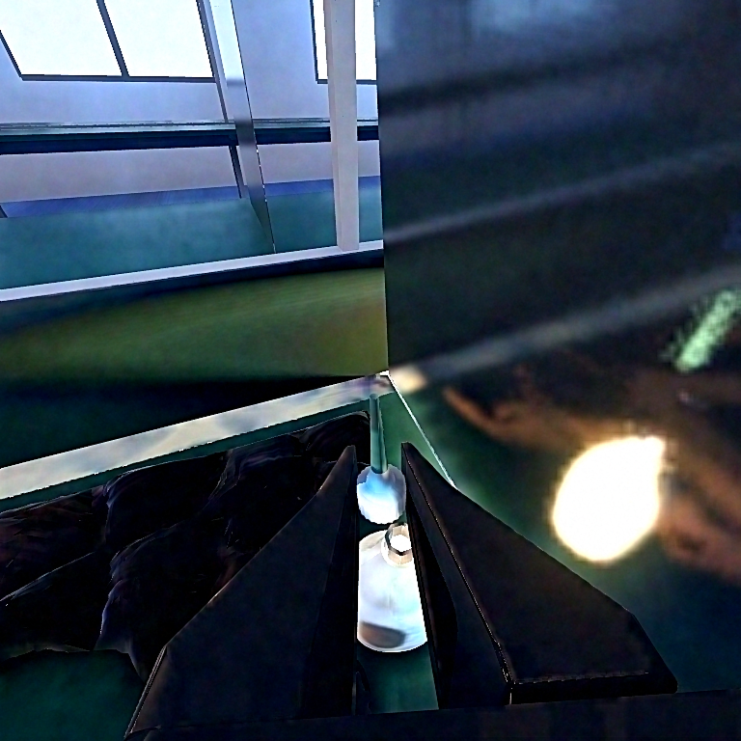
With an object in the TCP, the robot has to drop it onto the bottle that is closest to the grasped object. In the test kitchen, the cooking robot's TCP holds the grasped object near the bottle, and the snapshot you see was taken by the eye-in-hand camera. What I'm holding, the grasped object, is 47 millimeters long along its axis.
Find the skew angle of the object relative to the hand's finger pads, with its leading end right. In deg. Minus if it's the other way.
1
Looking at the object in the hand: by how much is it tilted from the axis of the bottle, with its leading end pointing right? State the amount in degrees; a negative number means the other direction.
4
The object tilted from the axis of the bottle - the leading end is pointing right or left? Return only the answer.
right
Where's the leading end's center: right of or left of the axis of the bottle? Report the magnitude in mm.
left, 8 mm
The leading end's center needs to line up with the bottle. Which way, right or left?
right
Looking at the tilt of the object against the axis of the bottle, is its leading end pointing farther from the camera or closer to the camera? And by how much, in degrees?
closer, 1°
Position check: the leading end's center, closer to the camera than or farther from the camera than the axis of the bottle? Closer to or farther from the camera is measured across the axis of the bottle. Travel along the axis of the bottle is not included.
farther
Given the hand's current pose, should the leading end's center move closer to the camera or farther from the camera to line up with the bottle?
closer
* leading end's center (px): [382, 500]
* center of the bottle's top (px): [401, 538]
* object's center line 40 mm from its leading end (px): [375, 415]
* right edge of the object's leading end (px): [407, 503]
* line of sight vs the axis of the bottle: 25°
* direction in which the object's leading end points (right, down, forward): [0.06, 0.79, 0.61]
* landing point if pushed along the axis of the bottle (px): [380, 530]
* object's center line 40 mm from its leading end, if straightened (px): [386, 417]
